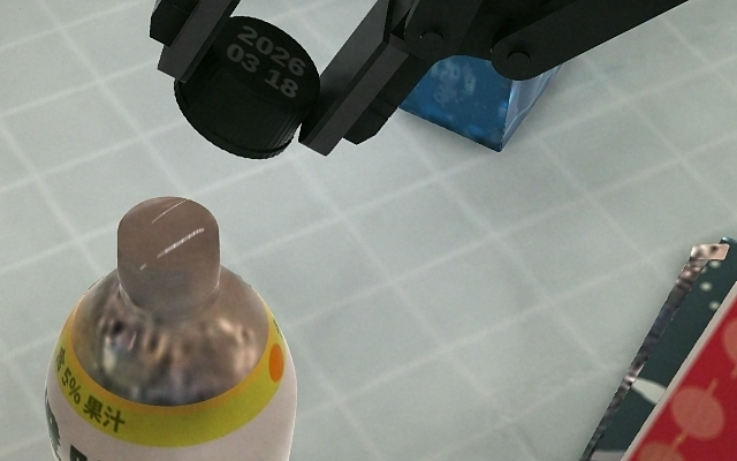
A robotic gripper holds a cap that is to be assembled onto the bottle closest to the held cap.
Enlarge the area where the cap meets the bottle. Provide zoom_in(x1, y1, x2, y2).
zoom_in(40, 0, 430, 390)
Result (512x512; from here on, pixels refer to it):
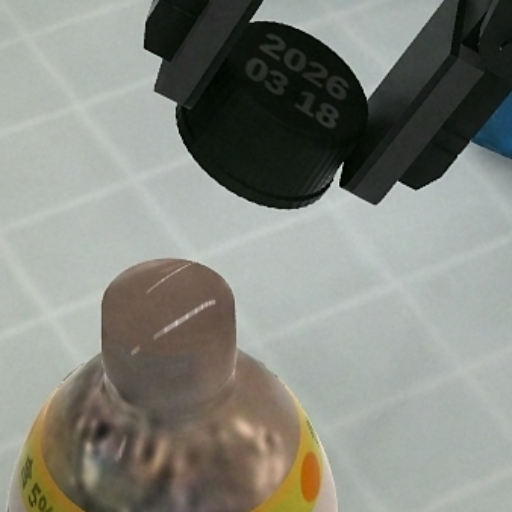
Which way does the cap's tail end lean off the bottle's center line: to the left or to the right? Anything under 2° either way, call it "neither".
Right
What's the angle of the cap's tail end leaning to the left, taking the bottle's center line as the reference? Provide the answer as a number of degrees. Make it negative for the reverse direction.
-27.4
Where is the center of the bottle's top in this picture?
(168,306)
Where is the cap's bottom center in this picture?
(253,142)
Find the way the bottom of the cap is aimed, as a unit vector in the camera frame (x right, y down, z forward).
[-0.51, 0.61, 0.61]
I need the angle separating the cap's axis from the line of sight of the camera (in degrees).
52.7°
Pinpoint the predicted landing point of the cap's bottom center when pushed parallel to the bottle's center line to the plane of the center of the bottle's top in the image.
(252,305)
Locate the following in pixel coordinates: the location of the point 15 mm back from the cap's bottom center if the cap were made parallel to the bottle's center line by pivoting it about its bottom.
(253,78)
